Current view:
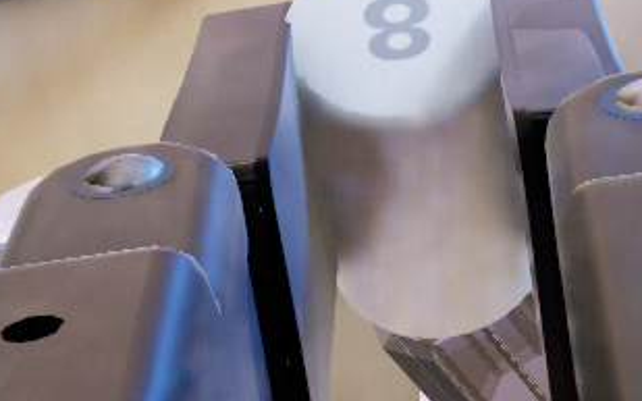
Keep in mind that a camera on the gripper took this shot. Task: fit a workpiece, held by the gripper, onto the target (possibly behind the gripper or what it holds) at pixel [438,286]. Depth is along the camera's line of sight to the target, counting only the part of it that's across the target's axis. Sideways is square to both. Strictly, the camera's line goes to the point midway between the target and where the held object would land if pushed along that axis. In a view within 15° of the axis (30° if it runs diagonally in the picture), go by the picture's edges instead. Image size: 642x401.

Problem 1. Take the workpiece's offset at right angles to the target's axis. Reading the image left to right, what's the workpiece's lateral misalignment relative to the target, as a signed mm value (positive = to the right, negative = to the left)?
+2.3 mm

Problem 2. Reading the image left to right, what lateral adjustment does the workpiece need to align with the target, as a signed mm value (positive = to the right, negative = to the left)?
-2.3 mm

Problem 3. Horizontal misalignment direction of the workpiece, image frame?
right

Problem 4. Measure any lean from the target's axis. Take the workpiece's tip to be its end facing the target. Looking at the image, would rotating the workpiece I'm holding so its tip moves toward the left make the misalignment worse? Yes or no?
Yes

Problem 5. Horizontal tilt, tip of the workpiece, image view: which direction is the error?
Left
